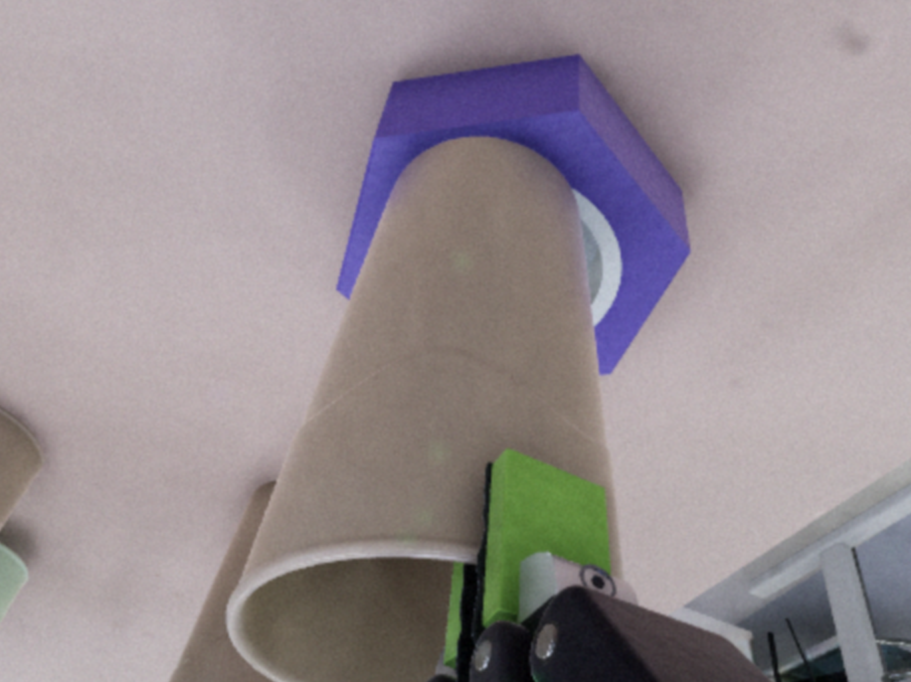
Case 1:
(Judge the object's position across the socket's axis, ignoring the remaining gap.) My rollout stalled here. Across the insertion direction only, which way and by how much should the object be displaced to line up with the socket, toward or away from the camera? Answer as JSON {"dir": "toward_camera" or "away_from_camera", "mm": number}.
{"dir": "away_from_camera", "mm": 21.8}

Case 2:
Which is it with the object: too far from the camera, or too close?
Too close to the camera, 21.8 mm.

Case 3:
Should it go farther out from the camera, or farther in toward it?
Farther out from the camera, 21.8 mm.

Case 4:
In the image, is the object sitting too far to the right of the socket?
No

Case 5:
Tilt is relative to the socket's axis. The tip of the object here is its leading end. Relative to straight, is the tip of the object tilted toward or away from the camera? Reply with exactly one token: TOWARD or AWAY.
TOWARD

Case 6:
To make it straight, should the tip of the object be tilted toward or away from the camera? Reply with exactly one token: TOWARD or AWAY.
AWAY
